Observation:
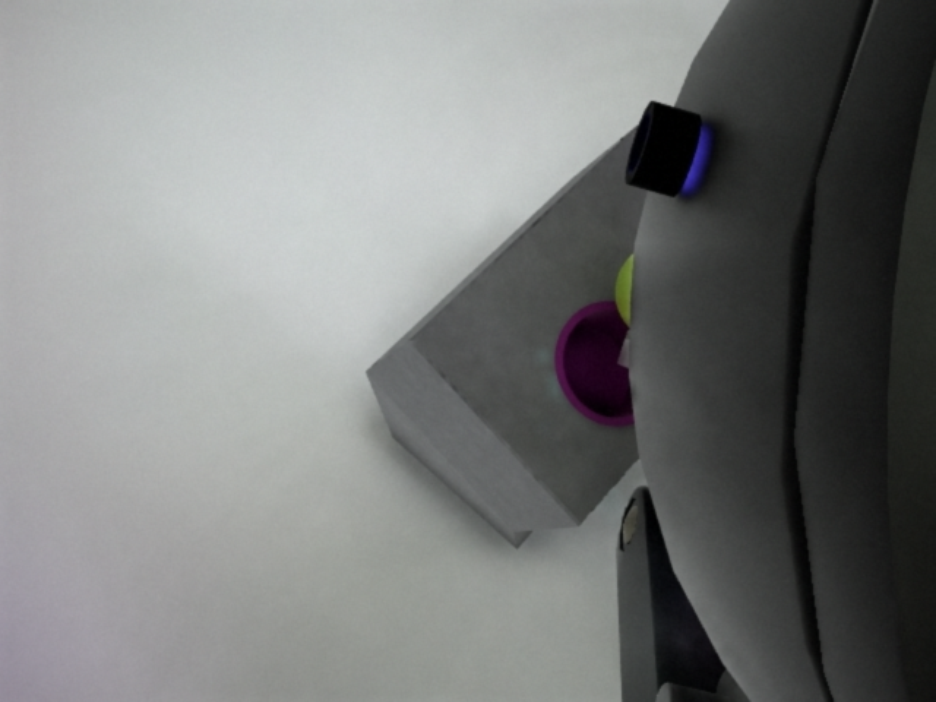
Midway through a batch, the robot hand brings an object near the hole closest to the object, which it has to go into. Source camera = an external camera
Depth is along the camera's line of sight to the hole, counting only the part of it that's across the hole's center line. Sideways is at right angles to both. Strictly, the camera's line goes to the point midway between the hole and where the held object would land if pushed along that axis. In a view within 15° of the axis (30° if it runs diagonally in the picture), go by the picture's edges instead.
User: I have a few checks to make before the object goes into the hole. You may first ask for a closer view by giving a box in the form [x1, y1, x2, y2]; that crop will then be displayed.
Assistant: [420, 130, 810, 520]
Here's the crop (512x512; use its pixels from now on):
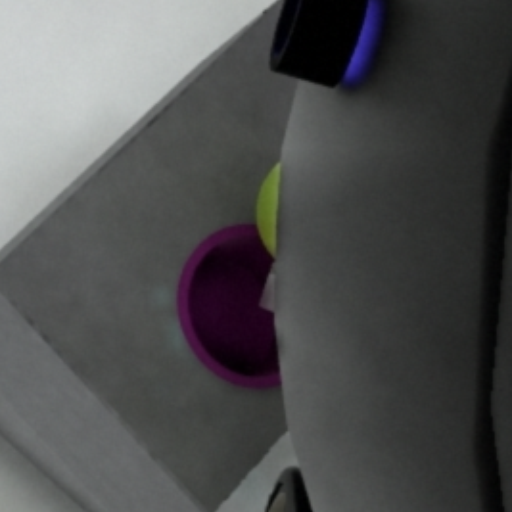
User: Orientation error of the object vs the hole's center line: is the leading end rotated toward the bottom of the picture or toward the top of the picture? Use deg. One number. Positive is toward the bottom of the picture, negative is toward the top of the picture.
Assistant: -7
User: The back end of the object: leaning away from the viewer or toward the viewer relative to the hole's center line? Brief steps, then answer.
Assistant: Leading end at (322,211)
10 mm back along its center line: (337,213)
If it were straight, that would be at (358,194)
The difference has a component of 22.8 px toward the viewer
At about 6.07 px/mm, that's 22.8 / 6.07 = 3.8 mm
Its back end leans asin(3.8 / 10) = 22° that way, so its leading end points away from the viewer
So: toward
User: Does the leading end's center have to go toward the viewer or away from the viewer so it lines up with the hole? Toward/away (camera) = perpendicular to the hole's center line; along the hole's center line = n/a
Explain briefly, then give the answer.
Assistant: Leading end at (322,211), hole at (254,305)
Gap along the axis ≈ 7.9 mm
Pushed straight in, it lands at (296,224)
Its miss has a component of 71.4 px away from the viewer
Scale that way ≈ 5.81 px/mm
Offset = 71.4 / 5.81 = 12.3 mm
So: toward
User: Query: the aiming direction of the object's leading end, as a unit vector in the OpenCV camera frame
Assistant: [-0.03, -0.08, 1.00]
